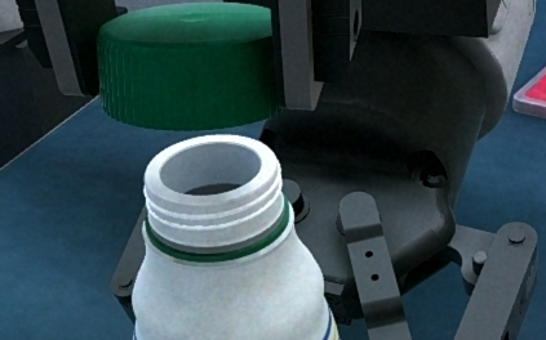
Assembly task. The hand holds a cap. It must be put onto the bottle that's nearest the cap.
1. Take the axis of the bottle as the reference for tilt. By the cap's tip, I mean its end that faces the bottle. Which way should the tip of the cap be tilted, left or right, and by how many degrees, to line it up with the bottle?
Right, 5 degrees
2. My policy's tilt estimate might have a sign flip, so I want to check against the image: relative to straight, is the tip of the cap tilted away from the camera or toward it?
The tip is tilted toward the camera.
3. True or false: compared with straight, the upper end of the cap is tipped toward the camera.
False
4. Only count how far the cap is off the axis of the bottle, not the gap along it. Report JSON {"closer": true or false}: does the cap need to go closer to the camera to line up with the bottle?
{"closer": false}
